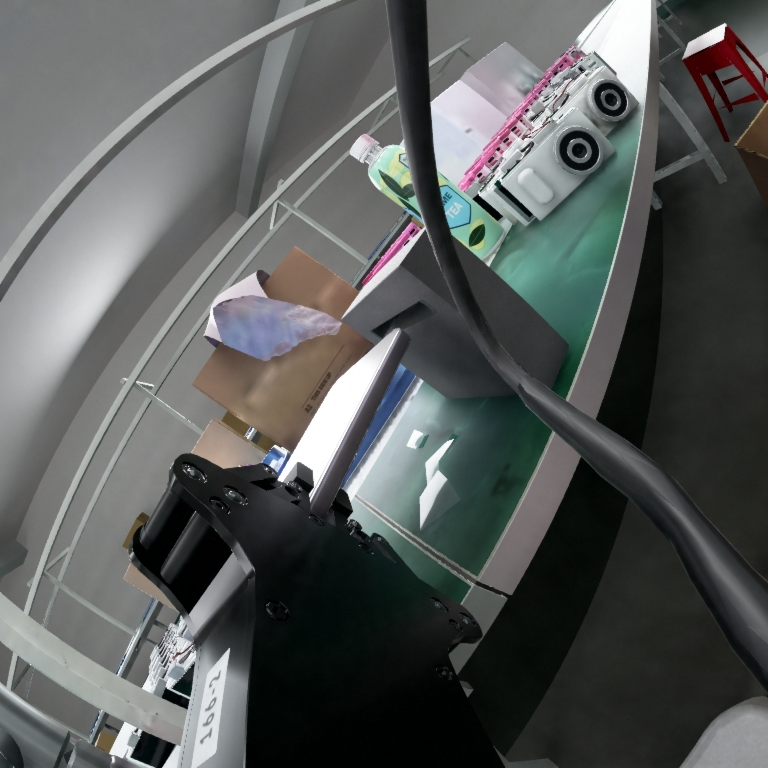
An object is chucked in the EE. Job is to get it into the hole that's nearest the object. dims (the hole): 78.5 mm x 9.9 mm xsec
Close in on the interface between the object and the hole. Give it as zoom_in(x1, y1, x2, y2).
zoom_in(170, 230, 480, 540)
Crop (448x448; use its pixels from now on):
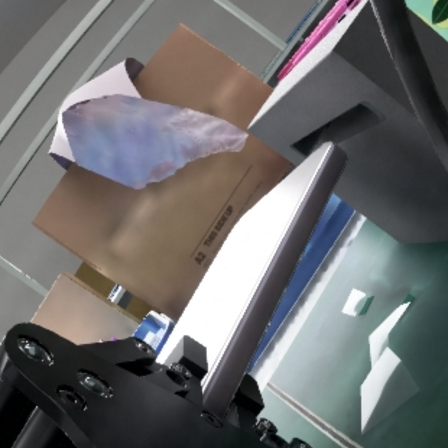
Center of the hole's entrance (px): (330, 134)
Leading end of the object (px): (289, 187)
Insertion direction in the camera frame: [0.51, -0.83, 0.24]
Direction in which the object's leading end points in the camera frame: [0.35, -0.71, 0.61]
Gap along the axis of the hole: 29.3 mm
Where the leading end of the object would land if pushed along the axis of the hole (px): (327, 129)
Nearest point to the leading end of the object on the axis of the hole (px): (292, 192)

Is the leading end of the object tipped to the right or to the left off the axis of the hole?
Left

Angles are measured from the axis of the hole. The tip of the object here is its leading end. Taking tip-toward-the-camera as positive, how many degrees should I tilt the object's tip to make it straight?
25 degrees

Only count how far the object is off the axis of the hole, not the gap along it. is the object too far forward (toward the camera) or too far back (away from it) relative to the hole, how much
too far forward, 2.9 mm

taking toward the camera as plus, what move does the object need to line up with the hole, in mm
-2.9 mm
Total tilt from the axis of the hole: 25°
